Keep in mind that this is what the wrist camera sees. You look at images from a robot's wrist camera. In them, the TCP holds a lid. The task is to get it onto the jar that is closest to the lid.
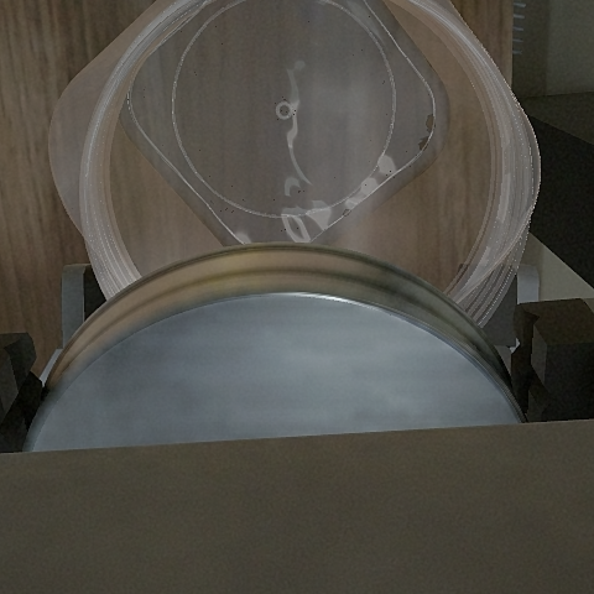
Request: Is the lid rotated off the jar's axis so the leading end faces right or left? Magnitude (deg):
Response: 1.2° right
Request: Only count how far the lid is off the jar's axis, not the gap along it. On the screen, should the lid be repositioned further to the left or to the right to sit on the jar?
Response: It should be repositioned further to the right.
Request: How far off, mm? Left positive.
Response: 9.3 mm
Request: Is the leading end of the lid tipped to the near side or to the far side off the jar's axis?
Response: Near side
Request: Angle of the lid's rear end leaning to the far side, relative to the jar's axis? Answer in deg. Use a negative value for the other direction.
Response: 5.1
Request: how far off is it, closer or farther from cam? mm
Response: farther, 41.6 mm
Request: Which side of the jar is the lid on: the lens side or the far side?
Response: the far side
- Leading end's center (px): (279, 466)
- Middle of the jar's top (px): (307, 211)
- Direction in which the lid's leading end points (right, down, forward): [-0.02, -0.43, 0.90]
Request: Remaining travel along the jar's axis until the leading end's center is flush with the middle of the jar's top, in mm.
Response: Can't tell exactly when looking along the axis: probably 6 to 22 mm. A look from the side would help.
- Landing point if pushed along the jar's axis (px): (278, 435)
